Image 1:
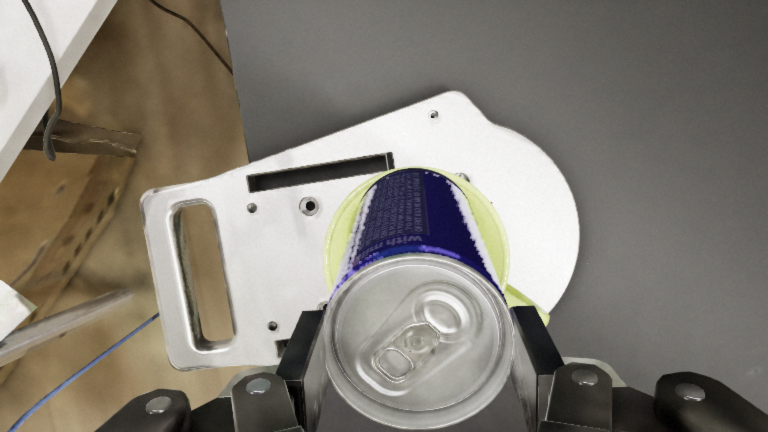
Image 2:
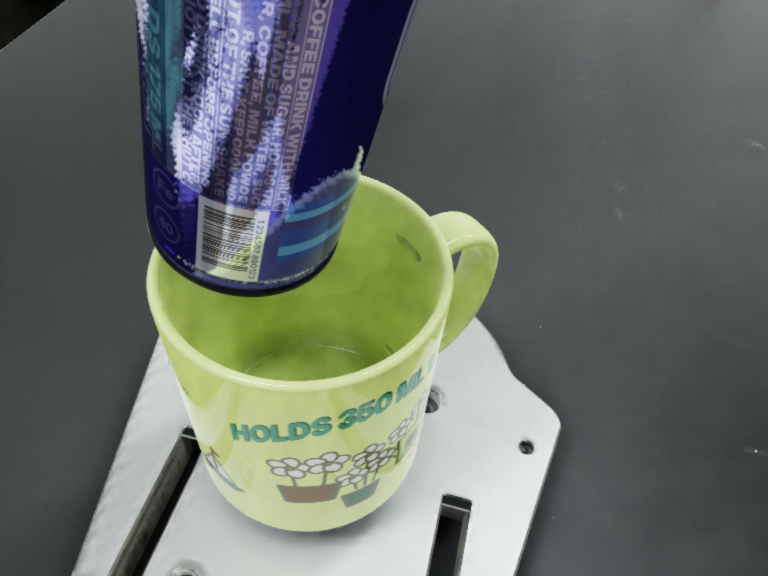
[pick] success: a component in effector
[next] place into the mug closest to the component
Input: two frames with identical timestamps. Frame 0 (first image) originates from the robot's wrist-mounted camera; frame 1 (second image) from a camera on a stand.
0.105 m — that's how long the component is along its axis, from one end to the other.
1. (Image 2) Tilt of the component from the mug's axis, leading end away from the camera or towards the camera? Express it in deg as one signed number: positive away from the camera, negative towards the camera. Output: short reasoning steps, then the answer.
If it were straight, the component would be seen about 48° from end-on
It's seen about 40° from end-on
Its tail end leans 48 - 40 = 8° towards the camera, so its leading end points away from the camera
=> 8

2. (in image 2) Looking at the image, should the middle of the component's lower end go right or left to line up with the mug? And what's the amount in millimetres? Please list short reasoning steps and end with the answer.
Leading end at (246, 219), mug at (303, 260)
Gap along the axis ≈ 9.6 mm
Pushed straight in, it lands at (249, 244)
Its miss has a component of 52.1 px left
Scale that way ≈ 3.54 px/mm
Offset = 52.1 / 3.54 = 14.7 mm
=> 14.7 mm right

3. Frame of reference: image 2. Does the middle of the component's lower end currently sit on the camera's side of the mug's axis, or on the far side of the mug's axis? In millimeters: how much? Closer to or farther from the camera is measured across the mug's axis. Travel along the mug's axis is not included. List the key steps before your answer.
Leading end at (246, 219), mug at (303, 260)
Gap along the axis ≈ 9.6 mm
Pushed straight in, it lands at (249, 244)
Its miss has a component of 20.8 px away from the camera
Scale that way ≈ 2.5 px/mm
Offset = 20.8 / 2.5 = 8.3 mm
=> 8.3 mm to the far side

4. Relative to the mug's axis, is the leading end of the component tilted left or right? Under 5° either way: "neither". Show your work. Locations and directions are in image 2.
Leading end at (246, 219)
50 mm back along its center line: (267, 71)
If it were straight, that would be at (223, 50)
The difference has a component of 42.8 px right
At about 4.69 px/mm, that's 42.8 / 4.69 = 9.1 mm
Its tail end leans asin(9.1 / 50) = 10° that way, so its leading end points left
=> left
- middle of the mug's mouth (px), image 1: (416, 260)
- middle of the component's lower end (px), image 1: (414, 225)
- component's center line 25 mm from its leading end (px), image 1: (414, 245)
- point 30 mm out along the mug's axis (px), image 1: (418, 271)
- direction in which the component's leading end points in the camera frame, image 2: [-0.26, 0.55, 0.79]
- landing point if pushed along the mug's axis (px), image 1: (413, 223)

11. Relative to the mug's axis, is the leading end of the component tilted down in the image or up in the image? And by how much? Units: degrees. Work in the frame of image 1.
13° up

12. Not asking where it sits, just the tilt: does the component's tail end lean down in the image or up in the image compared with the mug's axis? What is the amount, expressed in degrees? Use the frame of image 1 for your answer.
13° down

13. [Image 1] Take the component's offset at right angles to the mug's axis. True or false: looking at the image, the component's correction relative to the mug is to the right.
True

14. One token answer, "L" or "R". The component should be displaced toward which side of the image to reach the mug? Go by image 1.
R
